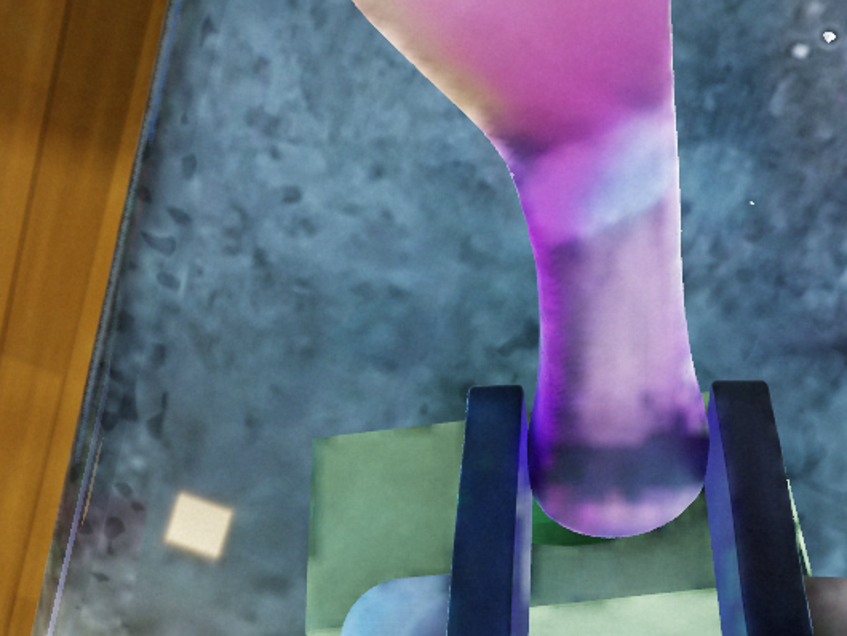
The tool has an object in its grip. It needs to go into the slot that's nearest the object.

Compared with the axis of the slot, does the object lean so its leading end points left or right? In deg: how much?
right, 1 degree
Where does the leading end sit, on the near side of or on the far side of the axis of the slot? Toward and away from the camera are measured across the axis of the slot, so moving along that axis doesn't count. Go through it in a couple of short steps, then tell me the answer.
Leading end at [624, 511], slot at [585, 504]
Gap along the axis ≈ 5.5 mm
Pushed straight in, it lands at [625, 528]
Its miss has a component of 27.3 px to the near side
Scale that way ≈ 6.14 px/mm
Offset = 27.3 / 6.14 = 4.4 mm
So: near side
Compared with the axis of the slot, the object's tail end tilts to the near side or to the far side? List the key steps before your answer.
Leading end at [624, 511]
50 mm back along its center line: [610, 351]
If it were straight, that would be at [612, 303]
The difference has a component of 45.7 px to the near side
At about 7.68 px/mm, that's 45.7 / 7.68 = 6.0 mm
Its tail end leans asin(6.0 / 50) = 7° that way, so its leading end points to the far side
So: near side
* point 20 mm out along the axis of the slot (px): [577, 437]
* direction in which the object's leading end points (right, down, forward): [0.14, 0.48, 0.87]
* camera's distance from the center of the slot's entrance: 17.1 cm
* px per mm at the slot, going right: 6.7
